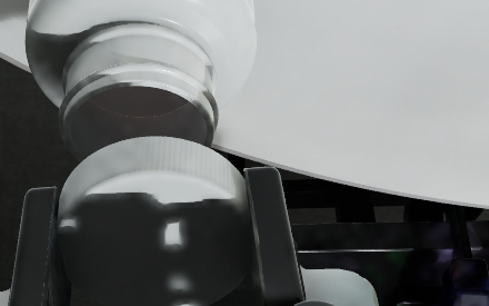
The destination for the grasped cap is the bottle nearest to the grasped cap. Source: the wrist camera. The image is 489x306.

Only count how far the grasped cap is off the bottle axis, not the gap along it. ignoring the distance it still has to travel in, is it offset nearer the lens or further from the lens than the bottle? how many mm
nearer the lens, 3 mm

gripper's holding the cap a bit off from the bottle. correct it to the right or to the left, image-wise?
to the left

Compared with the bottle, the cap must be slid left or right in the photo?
Left

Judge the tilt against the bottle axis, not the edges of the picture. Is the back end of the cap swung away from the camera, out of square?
No

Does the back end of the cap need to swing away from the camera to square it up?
Yes

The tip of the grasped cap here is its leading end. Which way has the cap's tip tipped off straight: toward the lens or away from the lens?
Away from the lens, by 12°.
